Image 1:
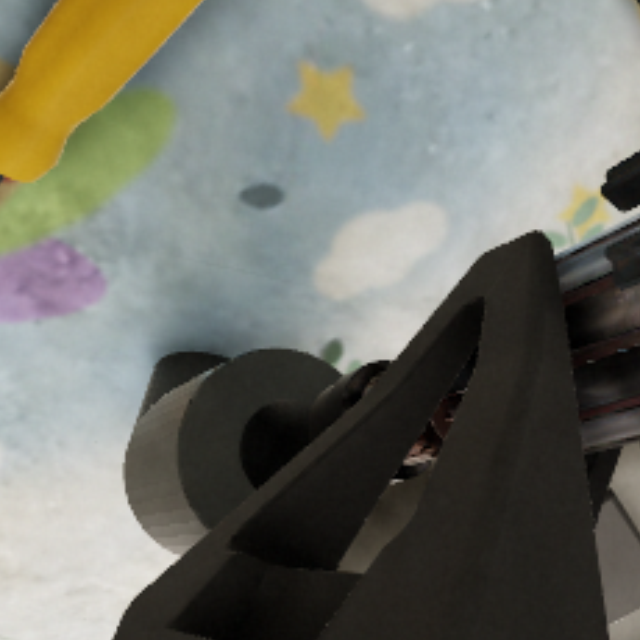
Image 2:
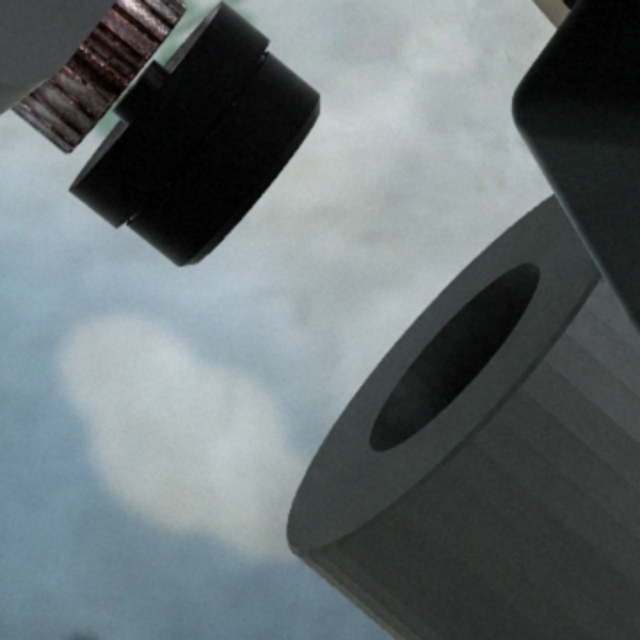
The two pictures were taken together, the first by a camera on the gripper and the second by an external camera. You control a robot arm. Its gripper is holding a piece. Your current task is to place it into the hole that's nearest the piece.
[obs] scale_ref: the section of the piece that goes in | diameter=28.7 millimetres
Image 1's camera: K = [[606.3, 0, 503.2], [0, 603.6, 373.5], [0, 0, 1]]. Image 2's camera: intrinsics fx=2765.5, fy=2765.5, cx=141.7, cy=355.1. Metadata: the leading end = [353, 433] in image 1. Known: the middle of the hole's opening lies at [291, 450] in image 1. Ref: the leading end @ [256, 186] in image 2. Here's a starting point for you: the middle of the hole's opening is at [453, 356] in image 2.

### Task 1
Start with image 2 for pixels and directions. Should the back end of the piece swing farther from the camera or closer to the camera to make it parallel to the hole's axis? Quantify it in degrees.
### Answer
closer, 3°
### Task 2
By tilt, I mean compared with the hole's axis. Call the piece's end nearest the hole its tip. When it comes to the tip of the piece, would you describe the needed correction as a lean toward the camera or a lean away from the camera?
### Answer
Away
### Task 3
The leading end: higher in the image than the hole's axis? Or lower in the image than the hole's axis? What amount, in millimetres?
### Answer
lower, 0.3 mm
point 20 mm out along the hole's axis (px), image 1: [329, 440]
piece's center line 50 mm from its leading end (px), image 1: [497, 382]
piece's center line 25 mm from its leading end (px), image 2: [92, 52]
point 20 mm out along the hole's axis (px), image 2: [330, 248]
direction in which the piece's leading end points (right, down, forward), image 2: [0.77, 0.62, 0.10]
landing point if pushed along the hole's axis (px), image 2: [452, 358]
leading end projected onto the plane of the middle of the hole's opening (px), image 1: [290, 450]
